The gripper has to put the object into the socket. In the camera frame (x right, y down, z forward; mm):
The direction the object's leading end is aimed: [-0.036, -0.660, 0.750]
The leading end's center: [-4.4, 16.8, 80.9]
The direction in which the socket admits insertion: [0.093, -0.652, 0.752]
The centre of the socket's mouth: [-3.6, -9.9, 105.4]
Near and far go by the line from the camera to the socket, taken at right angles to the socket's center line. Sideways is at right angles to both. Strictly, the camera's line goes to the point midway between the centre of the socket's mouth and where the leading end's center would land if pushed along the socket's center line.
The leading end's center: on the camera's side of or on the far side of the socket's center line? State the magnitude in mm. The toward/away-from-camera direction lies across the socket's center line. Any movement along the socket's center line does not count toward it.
3.6 mm to the far side

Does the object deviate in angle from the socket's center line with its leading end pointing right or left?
left

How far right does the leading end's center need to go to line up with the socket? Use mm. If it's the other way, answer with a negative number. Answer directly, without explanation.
-3.2
